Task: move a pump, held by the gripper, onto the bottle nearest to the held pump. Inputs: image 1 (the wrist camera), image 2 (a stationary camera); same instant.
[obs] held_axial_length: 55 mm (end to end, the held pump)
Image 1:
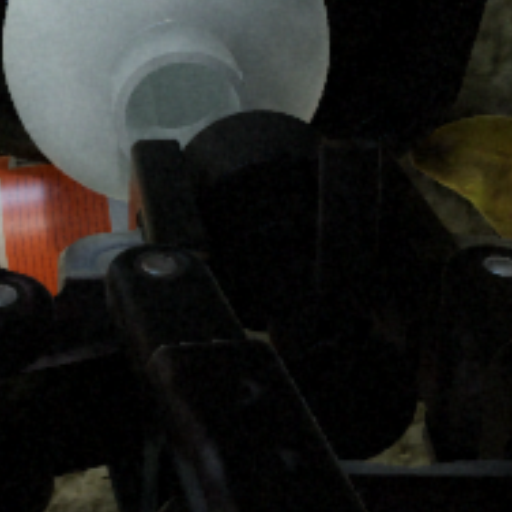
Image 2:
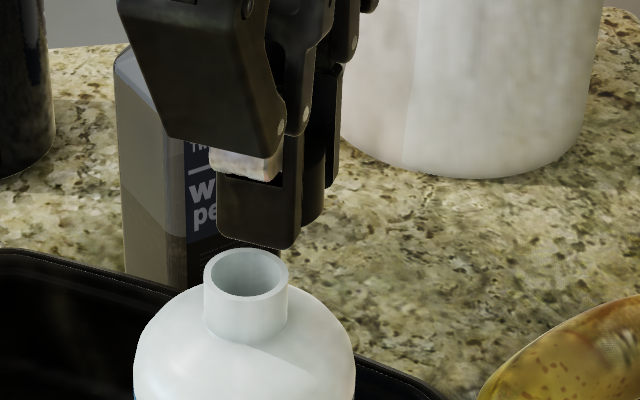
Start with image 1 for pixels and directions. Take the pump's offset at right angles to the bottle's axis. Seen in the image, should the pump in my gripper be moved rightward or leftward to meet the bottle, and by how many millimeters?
Leftward, 7 mm
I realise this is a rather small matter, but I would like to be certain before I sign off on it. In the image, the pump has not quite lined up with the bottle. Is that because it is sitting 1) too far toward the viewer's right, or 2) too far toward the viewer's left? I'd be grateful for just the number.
1
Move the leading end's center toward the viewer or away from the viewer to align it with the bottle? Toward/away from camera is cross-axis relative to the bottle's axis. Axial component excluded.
Toward
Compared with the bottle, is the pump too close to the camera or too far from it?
Too far
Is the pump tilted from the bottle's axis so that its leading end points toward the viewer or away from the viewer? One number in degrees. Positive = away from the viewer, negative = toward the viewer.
1
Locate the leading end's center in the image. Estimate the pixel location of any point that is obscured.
[255, 191]
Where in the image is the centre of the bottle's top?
[183, 117]
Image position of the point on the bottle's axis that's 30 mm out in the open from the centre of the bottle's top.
[204, 194]
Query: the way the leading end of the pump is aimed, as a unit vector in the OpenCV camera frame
[-0.02, -0.30, 0.95]
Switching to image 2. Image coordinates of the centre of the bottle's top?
[246, 273]
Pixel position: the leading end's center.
[274, 204]
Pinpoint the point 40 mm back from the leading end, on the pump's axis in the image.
[275, 79]
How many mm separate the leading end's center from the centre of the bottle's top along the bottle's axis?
19 mm
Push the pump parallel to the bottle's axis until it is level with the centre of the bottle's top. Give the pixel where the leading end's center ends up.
[273, 257]
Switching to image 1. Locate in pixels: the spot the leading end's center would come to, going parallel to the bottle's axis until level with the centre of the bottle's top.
[237, 143]
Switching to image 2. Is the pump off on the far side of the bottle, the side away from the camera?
Yes
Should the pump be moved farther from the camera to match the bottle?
No
